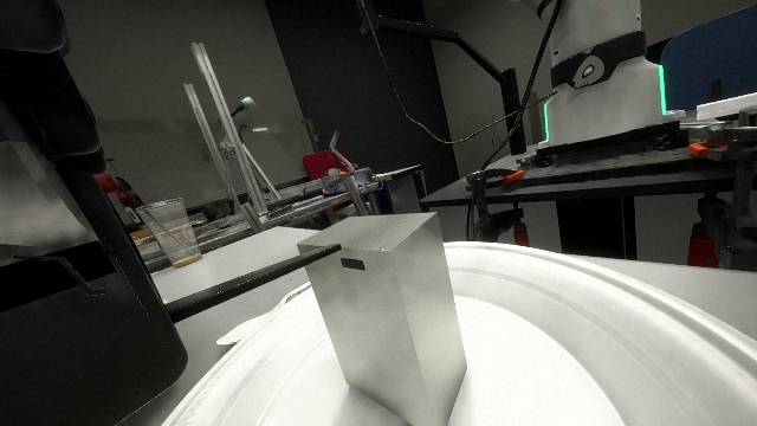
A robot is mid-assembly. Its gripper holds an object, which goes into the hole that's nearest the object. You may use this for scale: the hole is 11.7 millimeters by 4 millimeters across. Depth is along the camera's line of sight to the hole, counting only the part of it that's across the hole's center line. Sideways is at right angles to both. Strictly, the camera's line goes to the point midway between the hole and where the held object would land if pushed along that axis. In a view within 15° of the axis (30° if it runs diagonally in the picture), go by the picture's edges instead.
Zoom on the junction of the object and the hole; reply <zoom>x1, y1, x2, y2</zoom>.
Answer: <zoom>250, 180, 380, 310</zoom>
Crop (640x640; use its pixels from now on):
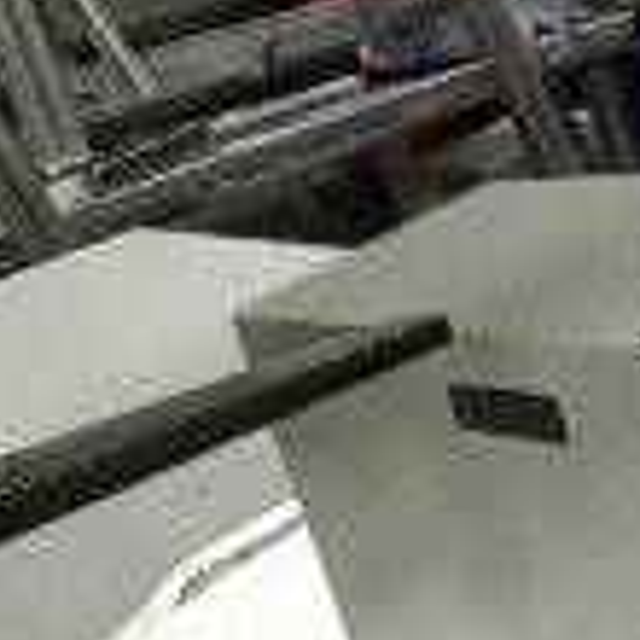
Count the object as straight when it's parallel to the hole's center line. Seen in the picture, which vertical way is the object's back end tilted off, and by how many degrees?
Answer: Up, 8°
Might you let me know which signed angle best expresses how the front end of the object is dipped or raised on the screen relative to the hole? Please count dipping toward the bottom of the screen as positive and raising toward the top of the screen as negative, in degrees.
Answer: +8°
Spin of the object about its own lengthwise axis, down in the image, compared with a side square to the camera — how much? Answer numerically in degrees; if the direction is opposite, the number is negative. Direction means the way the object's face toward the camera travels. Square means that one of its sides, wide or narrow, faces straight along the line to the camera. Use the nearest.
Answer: 9
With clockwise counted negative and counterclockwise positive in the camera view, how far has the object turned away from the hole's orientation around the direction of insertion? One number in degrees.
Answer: +7°
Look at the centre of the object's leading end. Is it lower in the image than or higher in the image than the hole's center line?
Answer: Higher
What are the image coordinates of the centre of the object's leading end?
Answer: [429, 325]
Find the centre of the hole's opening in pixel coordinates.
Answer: [505, 412]
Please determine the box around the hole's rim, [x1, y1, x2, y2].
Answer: [444, 381, 571, 446]
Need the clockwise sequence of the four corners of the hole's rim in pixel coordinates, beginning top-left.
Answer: [444, 381], [556, 394], [571, 446], [459, 429]
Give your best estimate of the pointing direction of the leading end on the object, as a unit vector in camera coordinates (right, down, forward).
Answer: [0.62, -0.19, 0.76]
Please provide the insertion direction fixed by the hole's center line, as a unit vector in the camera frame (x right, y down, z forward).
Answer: [0.59, -0.33, 0.74]
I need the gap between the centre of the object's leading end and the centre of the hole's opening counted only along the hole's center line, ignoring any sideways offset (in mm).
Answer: 2.4
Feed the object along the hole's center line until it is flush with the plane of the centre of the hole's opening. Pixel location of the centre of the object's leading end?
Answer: [453, 311]
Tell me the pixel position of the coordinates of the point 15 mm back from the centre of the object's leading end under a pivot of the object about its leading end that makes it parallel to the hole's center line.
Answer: [249, 434]
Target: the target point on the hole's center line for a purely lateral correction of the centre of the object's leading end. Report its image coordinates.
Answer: [482, 429]
